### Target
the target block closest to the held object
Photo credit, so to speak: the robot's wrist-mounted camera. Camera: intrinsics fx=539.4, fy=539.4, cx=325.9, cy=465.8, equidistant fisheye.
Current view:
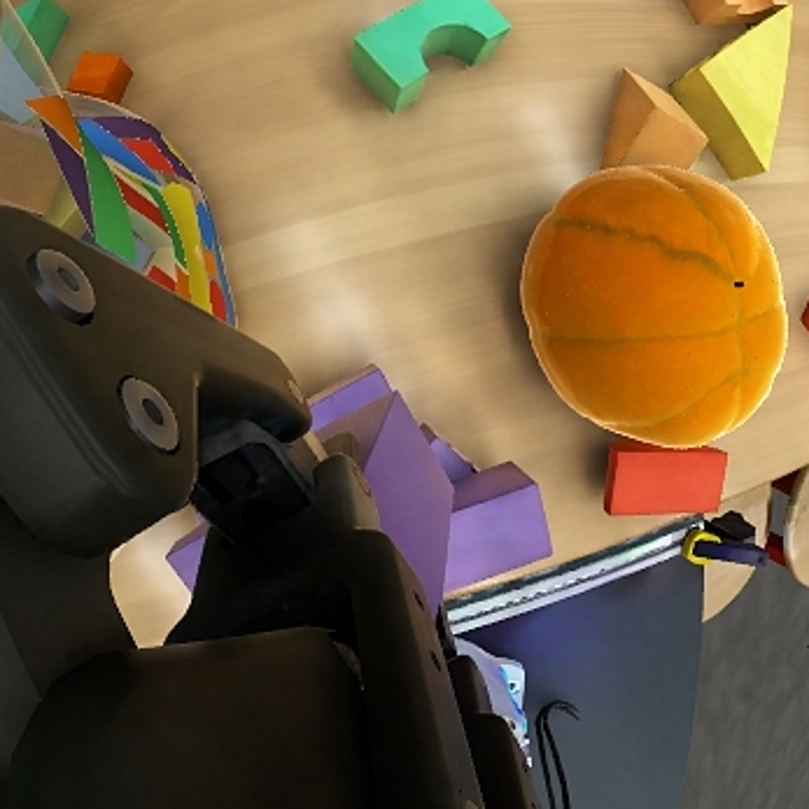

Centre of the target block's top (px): (328, 441)
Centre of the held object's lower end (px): (325, 486)
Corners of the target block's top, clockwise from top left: (239, 445), (380, 366), (417, 437), (280, 511)
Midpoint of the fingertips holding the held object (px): (357, 521)
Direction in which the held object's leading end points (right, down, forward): [0.25, -0.43, 0.87]
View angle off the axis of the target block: 12 degrees
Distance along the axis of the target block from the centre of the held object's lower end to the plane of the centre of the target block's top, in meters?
Can't tell exactly when looking along the axis: roughly 0.065 to 0.091 m. A look from the side would settle it.
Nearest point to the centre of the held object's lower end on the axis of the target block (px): (327, 494)
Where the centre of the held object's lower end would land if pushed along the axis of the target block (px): (327, 435)
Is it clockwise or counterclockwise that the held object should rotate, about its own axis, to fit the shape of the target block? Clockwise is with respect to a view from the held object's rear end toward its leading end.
Clockwise
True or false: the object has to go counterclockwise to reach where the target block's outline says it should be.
False.
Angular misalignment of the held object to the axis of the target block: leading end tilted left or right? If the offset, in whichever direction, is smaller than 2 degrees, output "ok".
Right
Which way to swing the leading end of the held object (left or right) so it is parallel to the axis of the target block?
Left
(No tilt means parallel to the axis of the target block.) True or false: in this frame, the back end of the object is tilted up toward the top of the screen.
False
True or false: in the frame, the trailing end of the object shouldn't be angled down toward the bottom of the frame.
True
